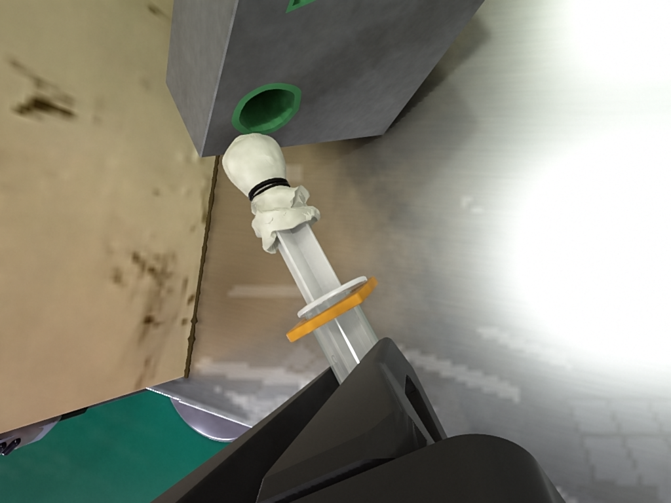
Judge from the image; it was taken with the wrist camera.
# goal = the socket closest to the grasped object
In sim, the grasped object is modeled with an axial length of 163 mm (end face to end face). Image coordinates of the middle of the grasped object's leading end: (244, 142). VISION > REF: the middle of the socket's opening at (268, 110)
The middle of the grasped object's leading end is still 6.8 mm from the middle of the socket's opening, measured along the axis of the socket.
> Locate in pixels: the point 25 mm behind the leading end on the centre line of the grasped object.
(277, 204)
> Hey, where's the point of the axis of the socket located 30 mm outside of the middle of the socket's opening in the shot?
(306, 183)
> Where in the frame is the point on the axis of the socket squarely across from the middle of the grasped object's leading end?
(276, 126)
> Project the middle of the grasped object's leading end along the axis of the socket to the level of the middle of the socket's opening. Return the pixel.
(236, 126)
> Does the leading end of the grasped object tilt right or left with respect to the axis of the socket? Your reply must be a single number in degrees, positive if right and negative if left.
-1
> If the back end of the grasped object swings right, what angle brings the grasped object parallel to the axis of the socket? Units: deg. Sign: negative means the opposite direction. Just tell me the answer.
-1
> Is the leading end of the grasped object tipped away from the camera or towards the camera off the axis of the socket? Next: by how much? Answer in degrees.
3° towards
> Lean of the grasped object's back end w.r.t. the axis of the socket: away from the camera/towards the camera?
Away
